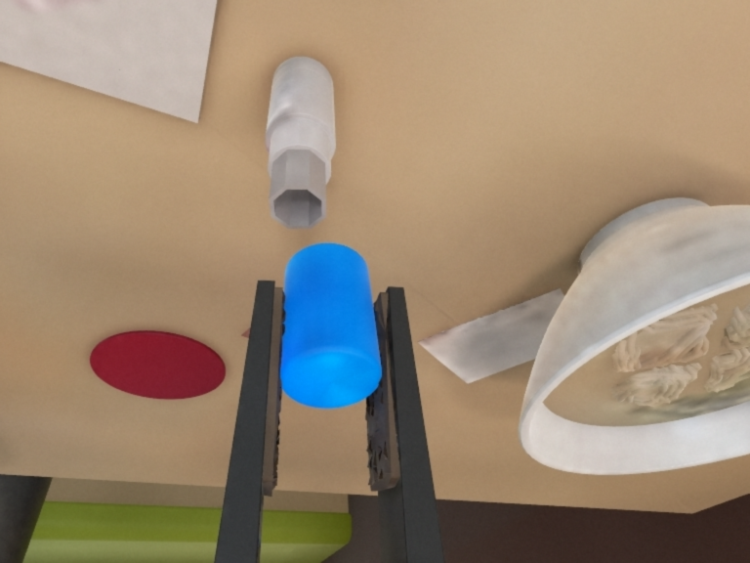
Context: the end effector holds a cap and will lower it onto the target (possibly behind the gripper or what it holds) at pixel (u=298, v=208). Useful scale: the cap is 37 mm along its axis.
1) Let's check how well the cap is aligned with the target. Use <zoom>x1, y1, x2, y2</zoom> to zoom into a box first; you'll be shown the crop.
<zoom>130, 150, 450, 470</zoom>
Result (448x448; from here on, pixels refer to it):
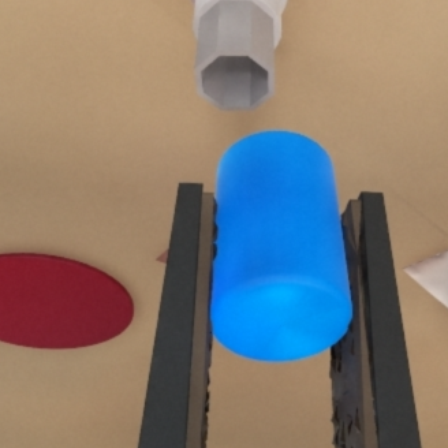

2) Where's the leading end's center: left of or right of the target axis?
right

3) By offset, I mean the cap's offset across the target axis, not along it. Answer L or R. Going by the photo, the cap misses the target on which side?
R

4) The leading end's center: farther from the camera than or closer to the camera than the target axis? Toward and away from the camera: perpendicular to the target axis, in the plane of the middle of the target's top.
farther

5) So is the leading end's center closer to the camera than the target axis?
no

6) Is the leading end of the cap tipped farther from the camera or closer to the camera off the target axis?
farther

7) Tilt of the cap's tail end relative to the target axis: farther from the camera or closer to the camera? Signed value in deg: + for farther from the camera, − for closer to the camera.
-6

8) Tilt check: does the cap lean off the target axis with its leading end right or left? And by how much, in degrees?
left, 1°

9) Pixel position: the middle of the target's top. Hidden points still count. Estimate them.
(235, 82)

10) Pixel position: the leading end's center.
(275, 175)

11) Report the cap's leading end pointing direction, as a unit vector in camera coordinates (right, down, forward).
[-0.10, -0.68, 0.72]

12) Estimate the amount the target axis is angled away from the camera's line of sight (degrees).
40°

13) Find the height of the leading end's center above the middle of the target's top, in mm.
25.6 mm

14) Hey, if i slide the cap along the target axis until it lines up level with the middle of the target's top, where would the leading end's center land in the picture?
(274, 92)
